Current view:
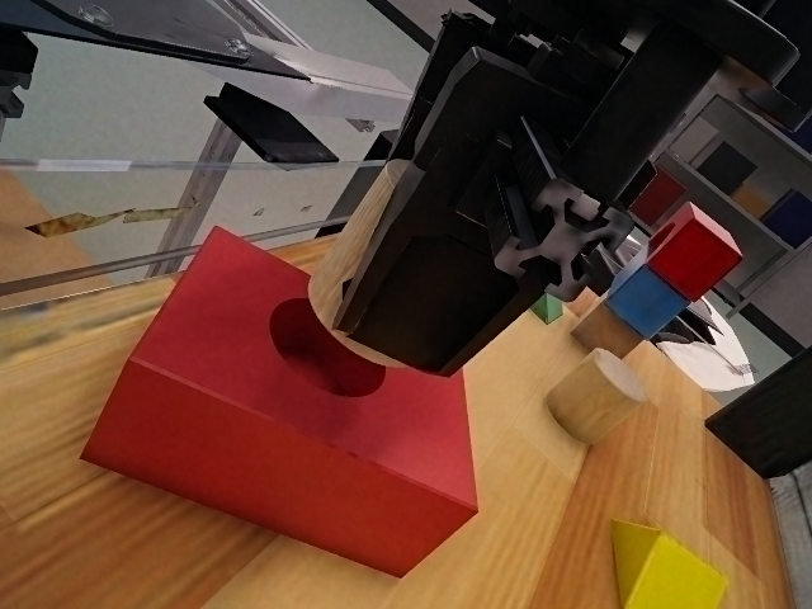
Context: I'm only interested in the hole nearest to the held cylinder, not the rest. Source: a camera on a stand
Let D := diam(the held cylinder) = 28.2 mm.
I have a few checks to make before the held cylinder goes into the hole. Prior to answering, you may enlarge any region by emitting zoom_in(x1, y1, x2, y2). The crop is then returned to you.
zoom_in(140, 279, 470, 609)
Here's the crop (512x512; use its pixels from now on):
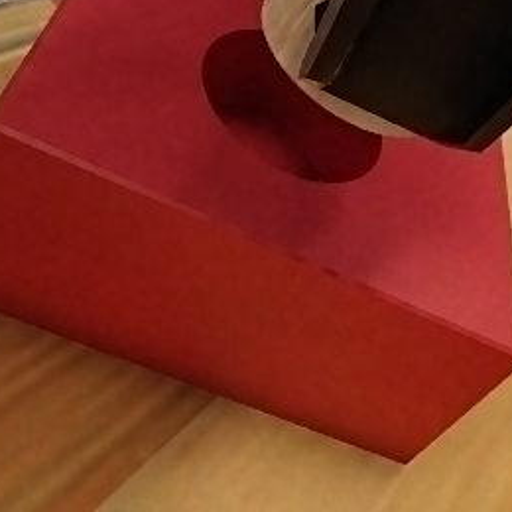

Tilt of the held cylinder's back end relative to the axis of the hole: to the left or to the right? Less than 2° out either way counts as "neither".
neither

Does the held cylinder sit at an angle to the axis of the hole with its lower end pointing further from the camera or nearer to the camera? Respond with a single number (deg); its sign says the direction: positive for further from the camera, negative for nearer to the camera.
-1

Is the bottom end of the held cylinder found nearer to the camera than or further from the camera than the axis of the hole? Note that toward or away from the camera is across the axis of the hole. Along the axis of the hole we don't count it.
nearer

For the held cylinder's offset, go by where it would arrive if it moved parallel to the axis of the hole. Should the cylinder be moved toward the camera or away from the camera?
away from the camera
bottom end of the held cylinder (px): [354, 57]
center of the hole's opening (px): [296, 101]
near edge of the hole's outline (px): [255, 154]
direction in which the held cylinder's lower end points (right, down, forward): [-0.55, 0.69, 0.46]
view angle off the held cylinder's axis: 59°
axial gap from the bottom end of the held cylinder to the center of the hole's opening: 18.0 mm
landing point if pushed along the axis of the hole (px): [289, 143]
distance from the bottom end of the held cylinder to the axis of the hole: 9.5 mm
